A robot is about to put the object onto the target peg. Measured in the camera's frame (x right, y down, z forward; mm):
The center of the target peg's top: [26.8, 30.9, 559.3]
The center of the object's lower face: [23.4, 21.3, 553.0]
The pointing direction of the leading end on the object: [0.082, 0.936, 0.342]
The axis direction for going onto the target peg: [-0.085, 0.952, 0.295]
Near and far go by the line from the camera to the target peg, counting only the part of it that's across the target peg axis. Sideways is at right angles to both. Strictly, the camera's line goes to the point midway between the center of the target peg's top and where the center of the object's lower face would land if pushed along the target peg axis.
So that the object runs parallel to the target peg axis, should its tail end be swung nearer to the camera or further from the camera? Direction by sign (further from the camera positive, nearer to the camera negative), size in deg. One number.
4
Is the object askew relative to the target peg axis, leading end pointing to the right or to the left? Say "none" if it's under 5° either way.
Right
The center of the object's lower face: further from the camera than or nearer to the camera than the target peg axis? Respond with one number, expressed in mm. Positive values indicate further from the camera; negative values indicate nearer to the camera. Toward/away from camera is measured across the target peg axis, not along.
-3.5
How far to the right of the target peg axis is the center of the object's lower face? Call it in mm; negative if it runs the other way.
-4.0
